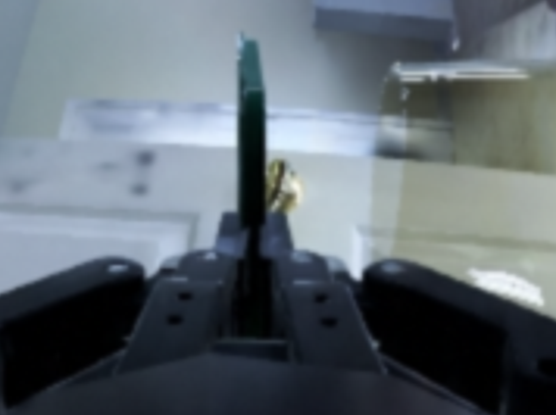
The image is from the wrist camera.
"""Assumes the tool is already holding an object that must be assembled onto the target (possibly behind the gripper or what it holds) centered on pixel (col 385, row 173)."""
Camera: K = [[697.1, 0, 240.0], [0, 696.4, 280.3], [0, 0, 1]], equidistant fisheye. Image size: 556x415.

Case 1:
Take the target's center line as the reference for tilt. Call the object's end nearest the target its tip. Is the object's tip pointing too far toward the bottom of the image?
No
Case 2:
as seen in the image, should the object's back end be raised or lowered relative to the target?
it should be raised.
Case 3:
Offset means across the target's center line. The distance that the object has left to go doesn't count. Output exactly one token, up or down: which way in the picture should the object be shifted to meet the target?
up
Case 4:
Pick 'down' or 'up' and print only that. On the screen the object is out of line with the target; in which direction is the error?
down
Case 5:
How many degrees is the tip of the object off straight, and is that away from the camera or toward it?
4°, away from the camera
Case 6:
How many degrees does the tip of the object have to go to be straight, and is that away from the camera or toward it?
4°, toward the camera
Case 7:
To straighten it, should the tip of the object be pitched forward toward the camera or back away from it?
The tip should be pitched forward toward the camera.
